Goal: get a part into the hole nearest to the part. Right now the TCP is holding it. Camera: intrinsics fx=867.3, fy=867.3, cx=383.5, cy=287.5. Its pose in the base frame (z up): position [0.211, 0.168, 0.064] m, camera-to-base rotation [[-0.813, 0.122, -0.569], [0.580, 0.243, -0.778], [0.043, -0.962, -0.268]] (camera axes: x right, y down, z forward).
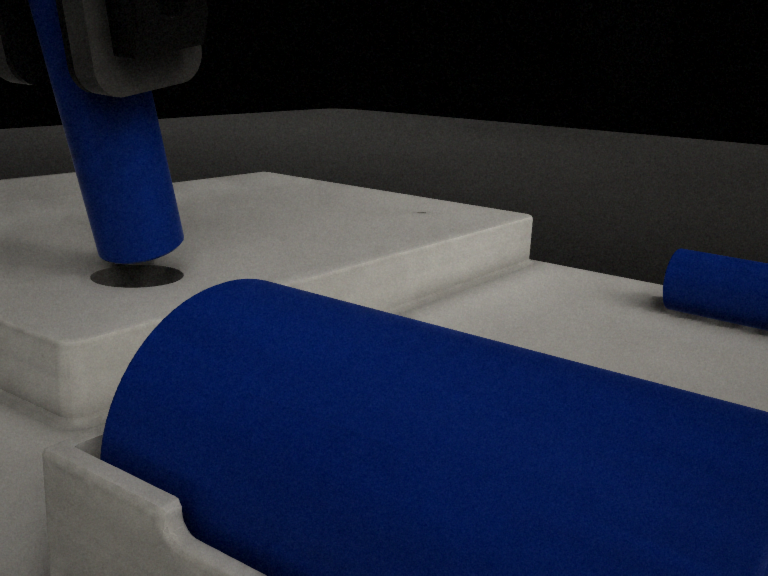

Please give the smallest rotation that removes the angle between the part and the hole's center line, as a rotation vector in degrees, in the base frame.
[5, -14, 0]

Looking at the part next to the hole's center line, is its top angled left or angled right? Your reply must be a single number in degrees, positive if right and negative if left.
-11

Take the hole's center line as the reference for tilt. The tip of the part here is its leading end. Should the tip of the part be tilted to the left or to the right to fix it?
The tip should be tilted to the left.

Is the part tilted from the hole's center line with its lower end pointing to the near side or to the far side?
Far side

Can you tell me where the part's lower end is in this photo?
(142, 246)

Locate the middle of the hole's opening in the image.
(137, 275)

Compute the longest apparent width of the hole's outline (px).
92 px

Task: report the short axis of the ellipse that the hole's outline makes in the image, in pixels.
23 px

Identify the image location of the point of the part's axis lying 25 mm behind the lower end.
(109, 117)

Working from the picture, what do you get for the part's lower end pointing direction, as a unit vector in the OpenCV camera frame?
[0.10, 0.88, 0.46]

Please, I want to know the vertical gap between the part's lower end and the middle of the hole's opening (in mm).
5.3 mm

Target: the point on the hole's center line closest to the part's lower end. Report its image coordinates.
(136, 247)

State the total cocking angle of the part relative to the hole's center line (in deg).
15°
